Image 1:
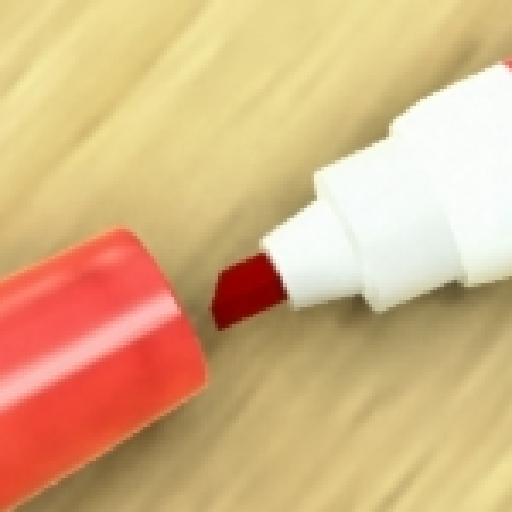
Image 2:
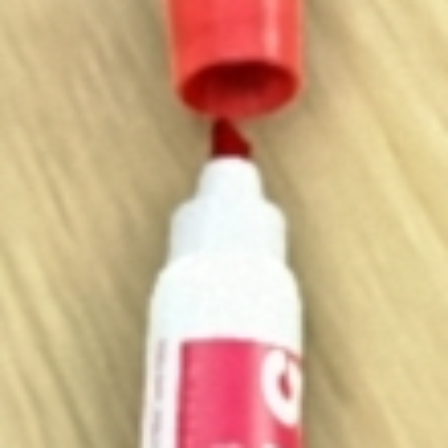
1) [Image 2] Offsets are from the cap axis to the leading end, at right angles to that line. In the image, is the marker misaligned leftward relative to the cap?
Yes

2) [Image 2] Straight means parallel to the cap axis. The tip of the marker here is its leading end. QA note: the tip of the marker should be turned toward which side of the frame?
Left

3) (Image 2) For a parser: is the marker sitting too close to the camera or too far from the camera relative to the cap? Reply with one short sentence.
It is too far from the camera.
